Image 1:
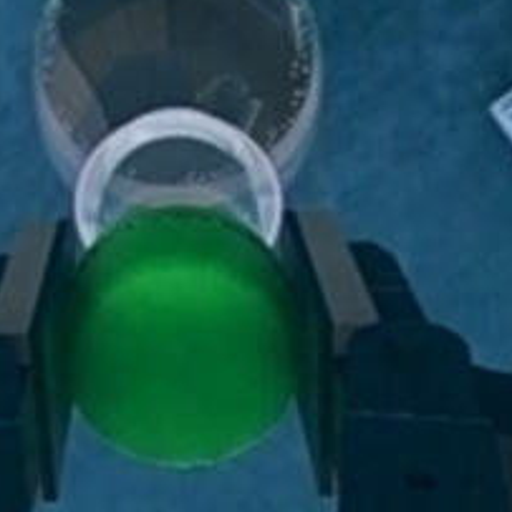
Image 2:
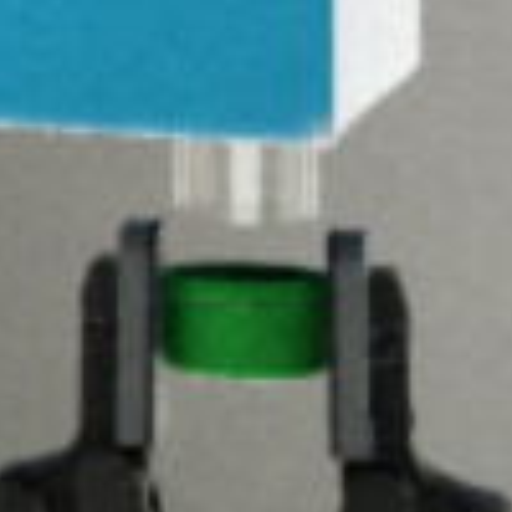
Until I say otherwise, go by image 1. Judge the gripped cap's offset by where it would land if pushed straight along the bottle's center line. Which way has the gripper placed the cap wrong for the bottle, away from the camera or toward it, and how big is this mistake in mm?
Away from the camera, 1.6 mm.
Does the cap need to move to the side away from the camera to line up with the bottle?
No
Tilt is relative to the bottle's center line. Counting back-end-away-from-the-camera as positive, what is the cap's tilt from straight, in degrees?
-4 degrees
